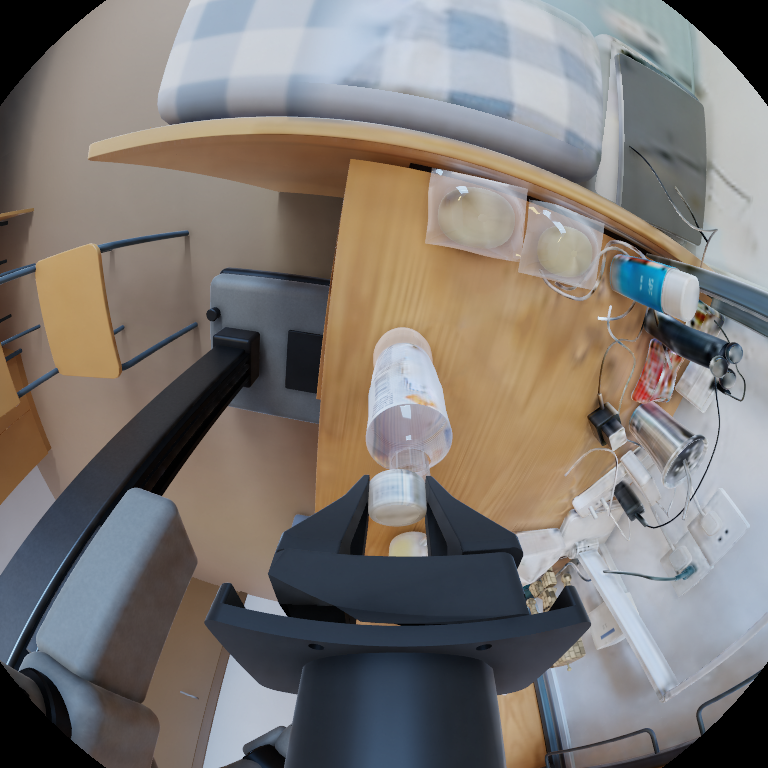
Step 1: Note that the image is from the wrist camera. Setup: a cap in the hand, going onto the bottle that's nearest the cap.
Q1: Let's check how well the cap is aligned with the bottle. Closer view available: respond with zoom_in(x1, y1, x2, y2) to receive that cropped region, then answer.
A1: zoom_in(330, 410, 470, 550)
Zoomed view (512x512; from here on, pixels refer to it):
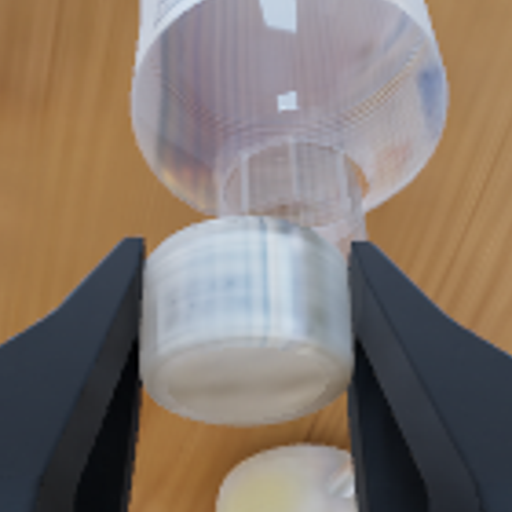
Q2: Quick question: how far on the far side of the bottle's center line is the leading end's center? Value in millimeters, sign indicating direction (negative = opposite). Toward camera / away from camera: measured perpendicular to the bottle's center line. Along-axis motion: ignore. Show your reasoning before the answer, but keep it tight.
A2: Leading end at (244, 267), bottle at (293, 250)
Gap along the axis ≈ 16.3 mm
Pushed straight on, it lands at (243, 193)
Its miss has a component of 59.2 px nearer to the camera
Scale that way ≈ 4.66 px/mm
Offset = 59.2 / 4.66 = 12.7 mm
Answer: -12.7
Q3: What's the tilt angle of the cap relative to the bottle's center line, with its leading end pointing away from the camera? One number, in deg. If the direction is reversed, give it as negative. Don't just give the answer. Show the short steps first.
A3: If it were straight, the cap would be seen about 45° from end-on
It's seen about 57° from end-on
Its tail end leans 57 - 45 = 12° further from the camera, so its leading end points nearer to the camera
Answer: -12
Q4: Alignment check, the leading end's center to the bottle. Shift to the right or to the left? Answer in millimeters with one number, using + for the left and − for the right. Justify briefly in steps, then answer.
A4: Leading end at (244, 267), bottle at (293, 250)
Gap along the axis ≈ 16.3 mm
Pushed straight on, it lands at (243, 193)
Its miss has a component of 47.9 px to the left
Scale that way ≈ 6.39 px/mm
Offset = 47.9 / 6.39 = 7.5 mm
Answer: -7.5
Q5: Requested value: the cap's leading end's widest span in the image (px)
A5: 189
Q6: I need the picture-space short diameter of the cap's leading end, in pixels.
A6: 102
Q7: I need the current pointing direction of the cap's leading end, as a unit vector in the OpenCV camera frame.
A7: [0.00, -0.63, 0.77]
